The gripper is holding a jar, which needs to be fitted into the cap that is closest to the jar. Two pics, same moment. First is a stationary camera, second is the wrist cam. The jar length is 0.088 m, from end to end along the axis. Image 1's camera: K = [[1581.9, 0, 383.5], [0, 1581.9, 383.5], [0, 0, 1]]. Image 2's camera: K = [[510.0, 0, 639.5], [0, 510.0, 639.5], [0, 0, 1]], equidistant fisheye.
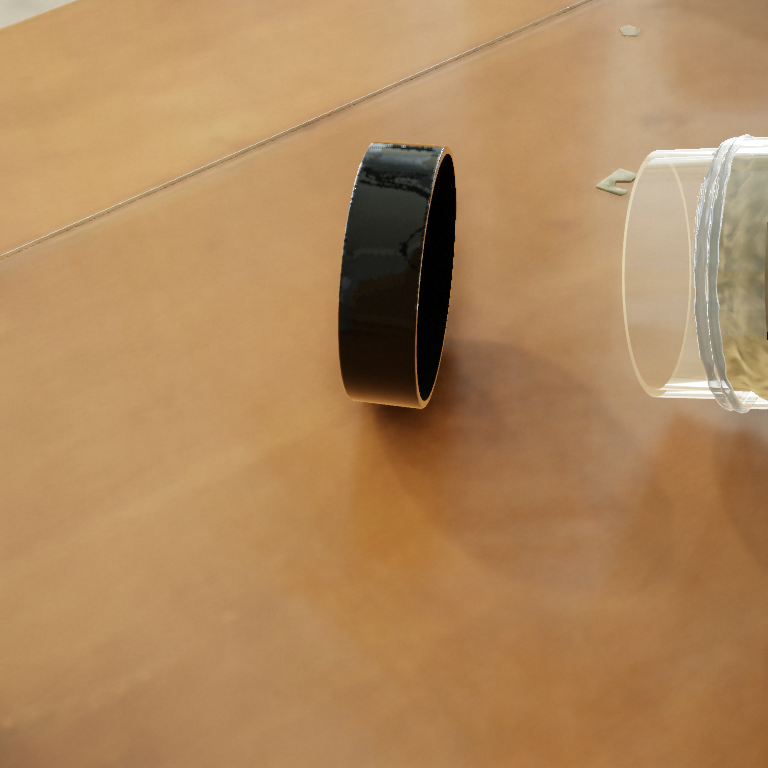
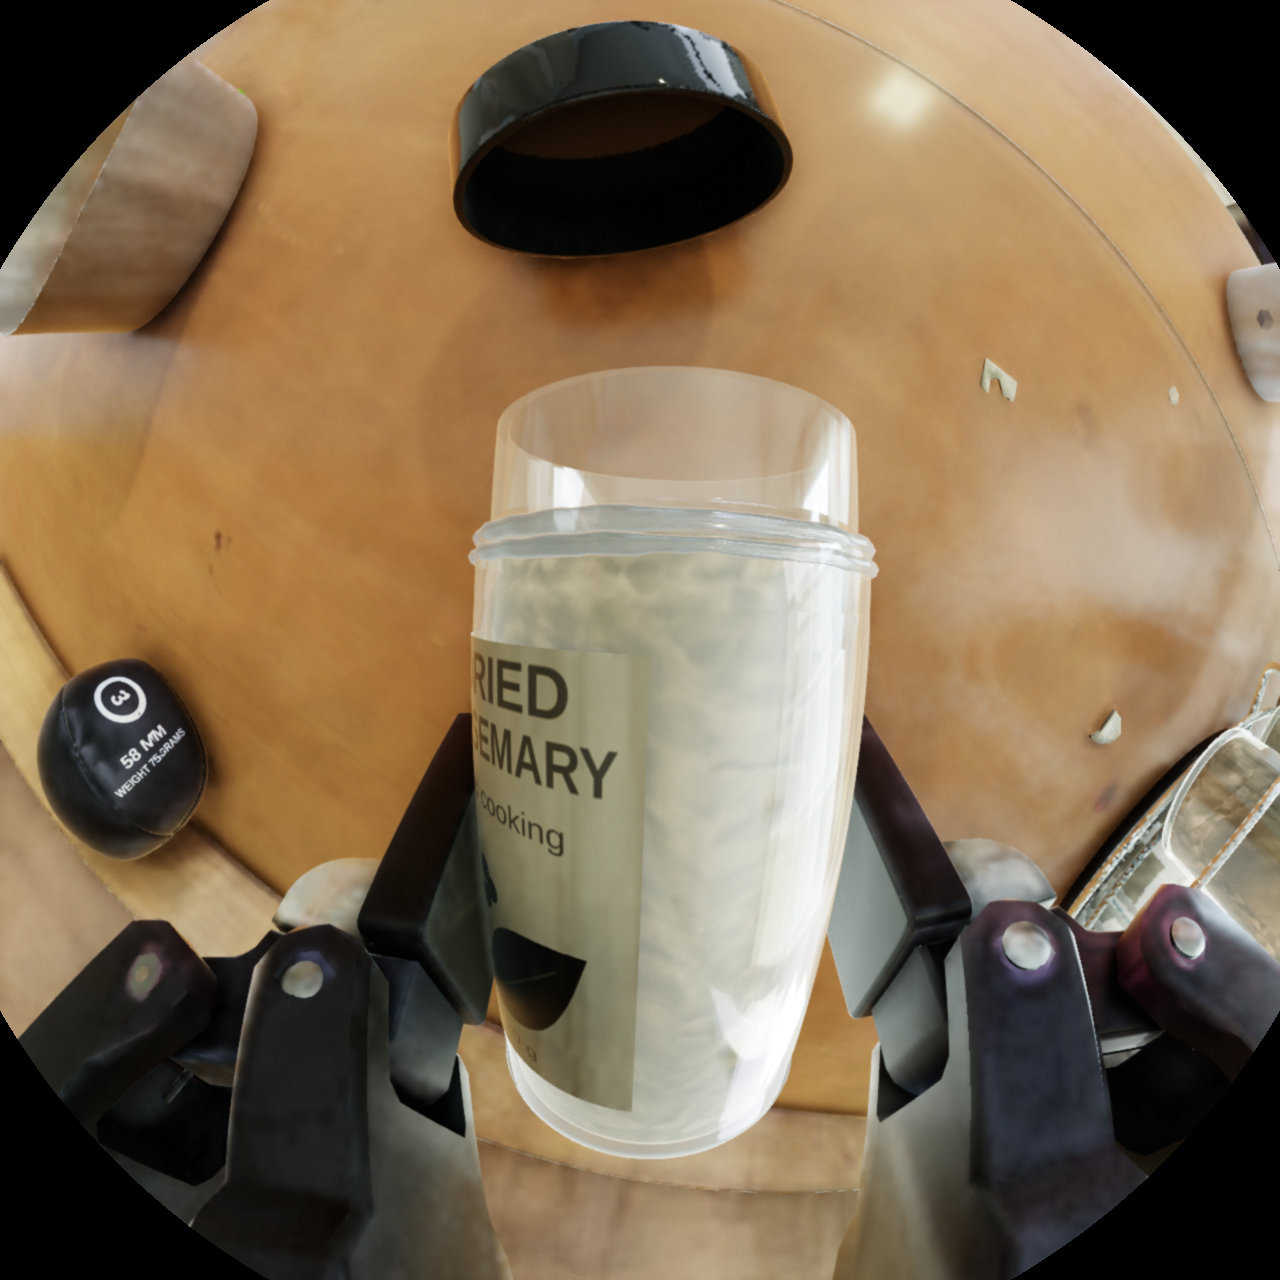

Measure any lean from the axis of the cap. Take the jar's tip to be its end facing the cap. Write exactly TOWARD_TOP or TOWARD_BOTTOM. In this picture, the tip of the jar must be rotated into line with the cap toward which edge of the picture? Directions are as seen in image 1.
TOWARD_TOP

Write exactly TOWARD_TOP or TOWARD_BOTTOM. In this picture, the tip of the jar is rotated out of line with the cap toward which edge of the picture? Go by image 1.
TOWARD_BOTTOM

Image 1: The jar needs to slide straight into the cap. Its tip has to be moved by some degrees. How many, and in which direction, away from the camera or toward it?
17 degrees, toward the camera.

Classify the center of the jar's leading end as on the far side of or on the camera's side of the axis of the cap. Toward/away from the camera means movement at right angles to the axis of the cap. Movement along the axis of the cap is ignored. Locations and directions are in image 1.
Camera's side

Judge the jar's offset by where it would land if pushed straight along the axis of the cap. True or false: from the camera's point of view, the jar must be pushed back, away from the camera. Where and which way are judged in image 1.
True
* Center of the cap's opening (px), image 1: (437, 278)
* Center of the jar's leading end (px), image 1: (659, 274)
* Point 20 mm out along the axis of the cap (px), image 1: (556, 289)
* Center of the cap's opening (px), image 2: (625, 191)
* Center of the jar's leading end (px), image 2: (676, 442)
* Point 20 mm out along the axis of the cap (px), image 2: (650, 320)
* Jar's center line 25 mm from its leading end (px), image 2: (669, 663)
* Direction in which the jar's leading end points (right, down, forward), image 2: [0.03, -1.00, -0.08]
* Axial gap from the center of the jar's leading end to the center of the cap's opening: 36 mm
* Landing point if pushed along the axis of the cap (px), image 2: (626, 172)
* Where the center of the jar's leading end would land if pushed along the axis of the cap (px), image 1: (437, 253)

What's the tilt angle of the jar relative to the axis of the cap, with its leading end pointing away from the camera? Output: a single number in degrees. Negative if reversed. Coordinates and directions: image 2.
+15

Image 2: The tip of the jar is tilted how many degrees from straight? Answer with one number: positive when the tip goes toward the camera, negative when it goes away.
-15°
